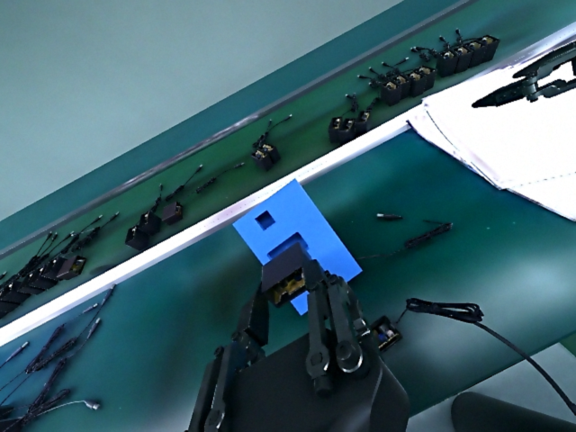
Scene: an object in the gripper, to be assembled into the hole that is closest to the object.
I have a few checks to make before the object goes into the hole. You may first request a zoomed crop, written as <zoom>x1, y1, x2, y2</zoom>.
<zoom>230, 210, 330, 310</zoom>
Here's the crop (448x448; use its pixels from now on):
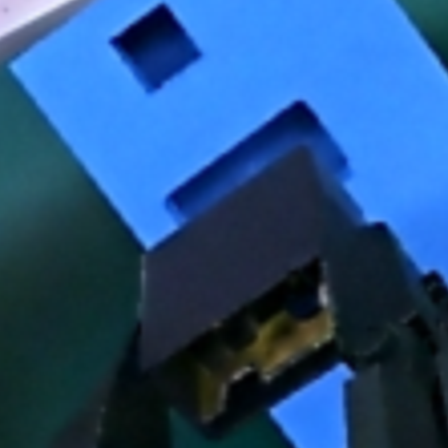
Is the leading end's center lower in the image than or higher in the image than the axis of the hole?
lower
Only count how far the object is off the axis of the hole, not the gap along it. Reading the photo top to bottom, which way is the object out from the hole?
Toward the bottom
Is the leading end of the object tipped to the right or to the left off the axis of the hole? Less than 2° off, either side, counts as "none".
left
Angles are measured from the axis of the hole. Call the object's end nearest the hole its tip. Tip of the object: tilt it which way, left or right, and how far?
5° to the right
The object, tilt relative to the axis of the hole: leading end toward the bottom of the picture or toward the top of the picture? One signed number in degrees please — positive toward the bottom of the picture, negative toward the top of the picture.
-20
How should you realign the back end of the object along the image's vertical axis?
Tilt it up
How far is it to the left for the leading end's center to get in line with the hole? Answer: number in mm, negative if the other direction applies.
-2
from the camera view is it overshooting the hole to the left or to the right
to the left
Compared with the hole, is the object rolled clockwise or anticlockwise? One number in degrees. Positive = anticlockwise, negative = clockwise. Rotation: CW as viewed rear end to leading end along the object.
1
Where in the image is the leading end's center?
x=252, y=231
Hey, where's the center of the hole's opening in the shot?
x=258, y=186
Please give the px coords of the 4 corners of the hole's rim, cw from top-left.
x=159, y=200, x=301, y=96, x=358, y=172, x=216, y=276
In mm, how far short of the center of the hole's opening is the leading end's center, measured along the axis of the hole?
Can't tell exactly when looking along the axis: roughly 33 to 60 mm. A look from the side would settle it.
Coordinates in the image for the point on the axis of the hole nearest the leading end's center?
x=262, y=223
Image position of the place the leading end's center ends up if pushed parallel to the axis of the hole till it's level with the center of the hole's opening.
x=250, y=193
